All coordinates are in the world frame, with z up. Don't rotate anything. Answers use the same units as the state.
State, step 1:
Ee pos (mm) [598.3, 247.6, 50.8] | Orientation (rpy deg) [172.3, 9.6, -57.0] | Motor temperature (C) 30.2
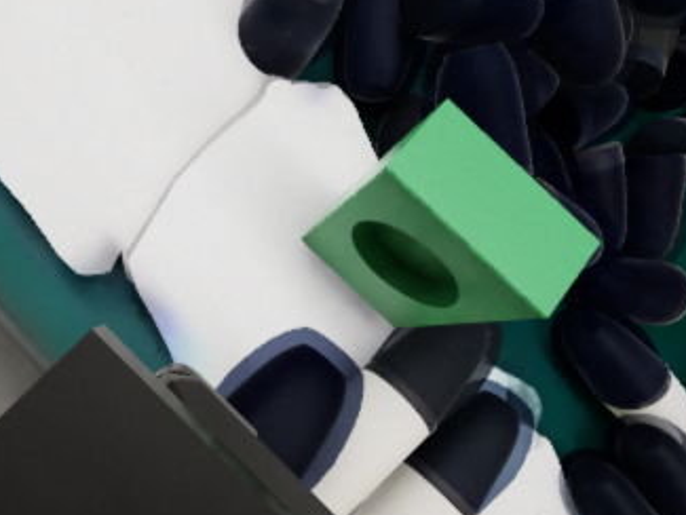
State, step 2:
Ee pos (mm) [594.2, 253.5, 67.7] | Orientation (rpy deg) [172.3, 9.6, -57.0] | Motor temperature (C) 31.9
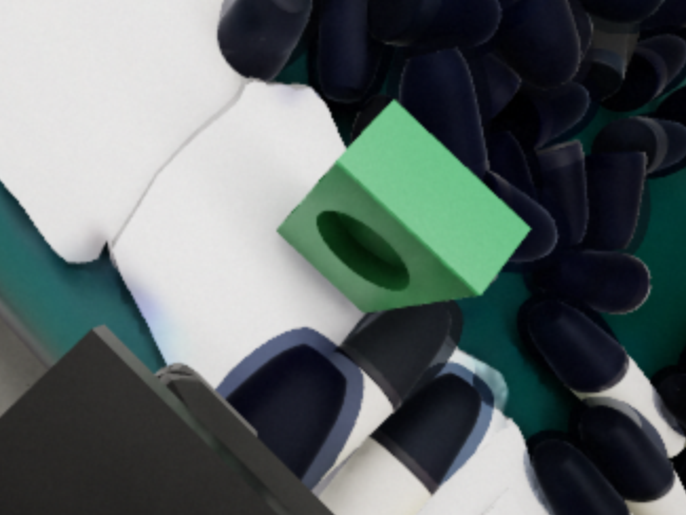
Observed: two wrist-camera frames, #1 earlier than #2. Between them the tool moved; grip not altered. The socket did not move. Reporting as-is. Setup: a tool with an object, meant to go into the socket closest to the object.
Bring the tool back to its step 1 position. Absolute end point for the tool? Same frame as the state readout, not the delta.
[598.3, 247.6, 50.8]
